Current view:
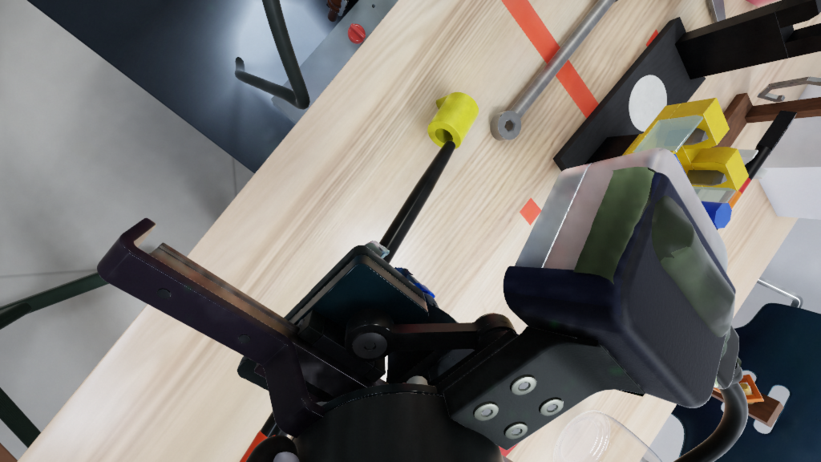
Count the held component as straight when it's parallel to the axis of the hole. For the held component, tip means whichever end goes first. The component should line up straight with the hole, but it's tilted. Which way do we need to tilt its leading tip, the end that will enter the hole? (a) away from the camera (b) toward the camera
b
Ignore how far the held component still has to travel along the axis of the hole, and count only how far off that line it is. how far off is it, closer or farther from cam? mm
closer, 4.2 mm
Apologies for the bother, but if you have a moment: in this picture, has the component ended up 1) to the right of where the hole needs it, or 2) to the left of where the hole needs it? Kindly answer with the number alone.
1
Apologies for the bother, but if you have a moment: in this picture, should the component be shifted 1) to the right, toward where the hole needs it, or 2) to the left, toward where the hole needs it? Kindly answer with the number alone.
2
